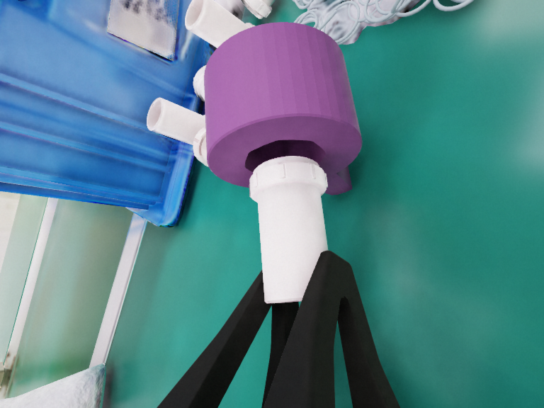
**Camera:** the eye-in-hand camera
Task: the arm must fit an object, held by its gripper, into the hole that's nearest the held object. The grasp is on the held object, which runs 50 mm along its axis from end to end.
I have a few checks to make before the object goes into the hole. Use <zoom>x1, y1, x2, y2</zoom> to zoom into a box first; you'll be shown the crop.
<zoom>190, 60, 470, 340</zoom>
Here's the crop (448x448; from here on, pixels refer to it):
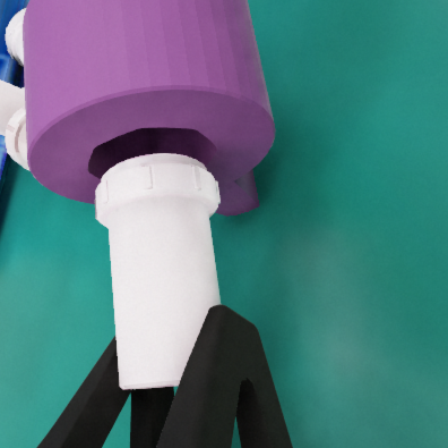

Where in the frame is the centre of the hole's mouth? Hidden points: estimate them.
[151, 160]

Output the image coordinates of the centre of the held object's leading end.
[153, 176]

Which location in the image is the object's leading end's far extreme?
[156, 195]

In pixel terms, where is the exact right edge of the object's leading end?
[206, 170]

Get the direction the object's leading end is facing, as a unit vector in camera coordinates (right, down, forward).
[-0.08, -0.95, 0.31]

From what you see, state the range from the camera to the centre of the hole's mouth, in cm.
12.6 cm

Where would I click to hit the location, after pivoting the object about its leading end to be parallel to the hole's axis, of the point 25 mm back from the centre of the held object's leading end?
[165, 272]

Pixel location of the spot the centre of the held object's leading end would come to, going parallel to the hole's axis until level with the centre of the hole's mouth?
[152, 169]

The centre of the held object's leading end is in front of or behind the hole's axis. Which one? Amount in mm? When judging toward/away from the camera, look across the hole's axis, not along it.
5 mm behind

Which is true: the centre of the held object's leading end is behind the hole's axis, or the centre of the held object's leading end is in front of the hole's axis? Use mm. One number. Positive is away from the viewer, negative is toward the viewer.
5

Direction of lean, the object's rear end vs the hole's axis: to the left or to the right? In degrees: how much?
1 degree left

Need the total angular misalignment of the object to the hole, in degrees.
1
